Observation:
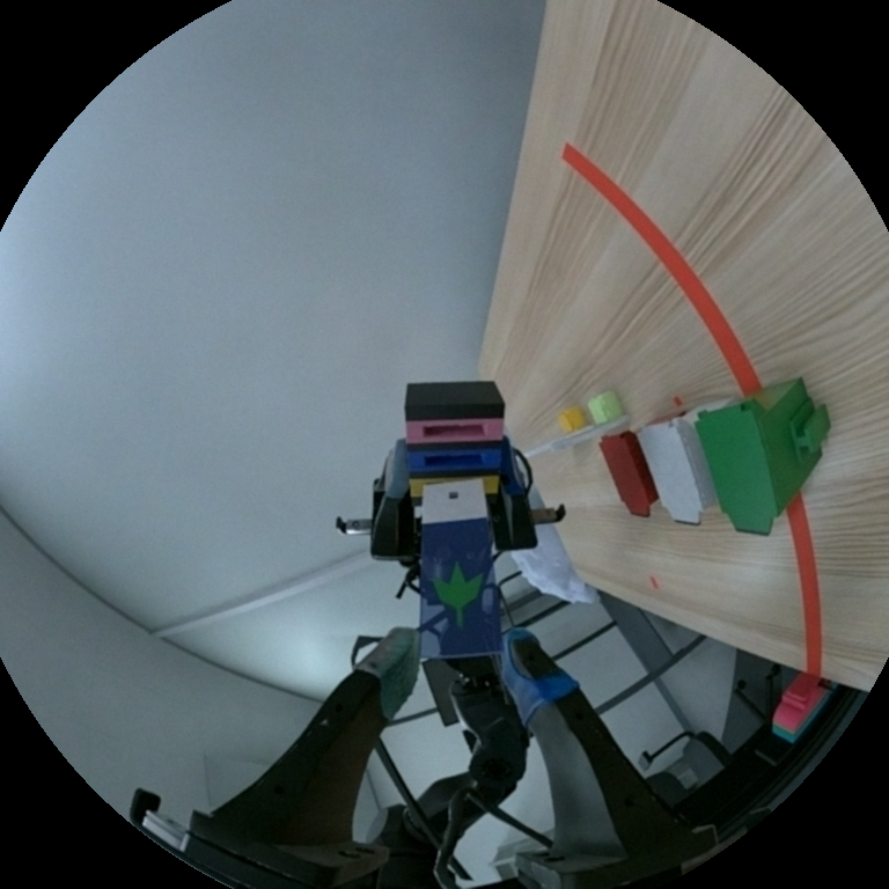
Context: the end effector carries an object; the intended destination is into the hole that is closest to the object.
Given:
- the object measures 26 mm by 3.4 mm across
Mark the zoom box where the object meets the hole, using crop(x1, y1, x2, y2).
crop(300, 380, 600, 680)
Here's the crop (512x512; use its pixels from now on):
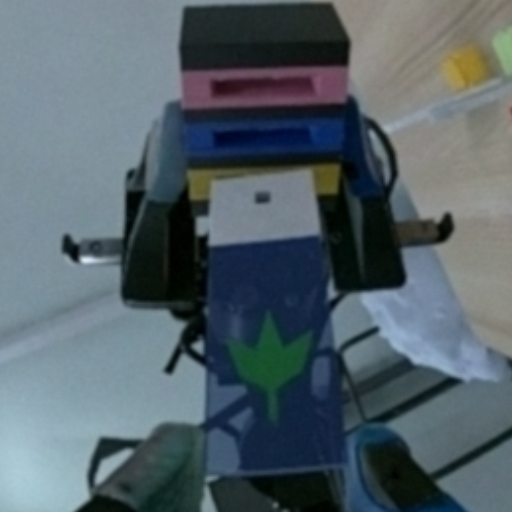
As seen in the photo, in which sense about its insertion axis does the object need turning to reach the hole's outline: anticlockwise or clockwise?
clockwise
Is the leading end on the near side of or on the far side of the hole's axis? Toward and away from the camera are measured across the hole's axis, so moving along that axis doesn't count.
Far side
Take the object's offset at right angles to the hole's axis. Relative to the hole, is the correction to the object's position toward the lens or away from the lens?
Toward the lens
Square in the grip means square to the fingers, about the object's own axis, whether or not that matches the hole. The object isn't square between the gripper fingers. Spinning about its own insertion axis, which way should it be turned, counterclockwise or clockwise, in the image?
clockwise
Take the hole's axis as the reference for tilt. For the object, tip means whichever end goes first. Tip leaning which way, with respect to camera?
Toward the camera.
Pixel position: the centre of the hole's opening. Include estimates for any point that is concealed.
(265, 137)
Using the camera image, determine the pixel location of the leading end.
(262, 178)
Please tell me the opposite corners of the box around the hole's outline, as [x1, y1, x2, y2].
[216, 128, 315, 146]
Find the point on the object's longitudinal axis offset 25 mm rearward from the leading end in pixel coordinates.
(266, 254)
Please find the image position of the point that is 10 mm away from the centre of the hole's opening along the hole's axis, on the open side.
(268, 159)
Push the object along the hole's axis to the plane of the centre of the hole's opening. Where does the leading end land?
(258, 146)
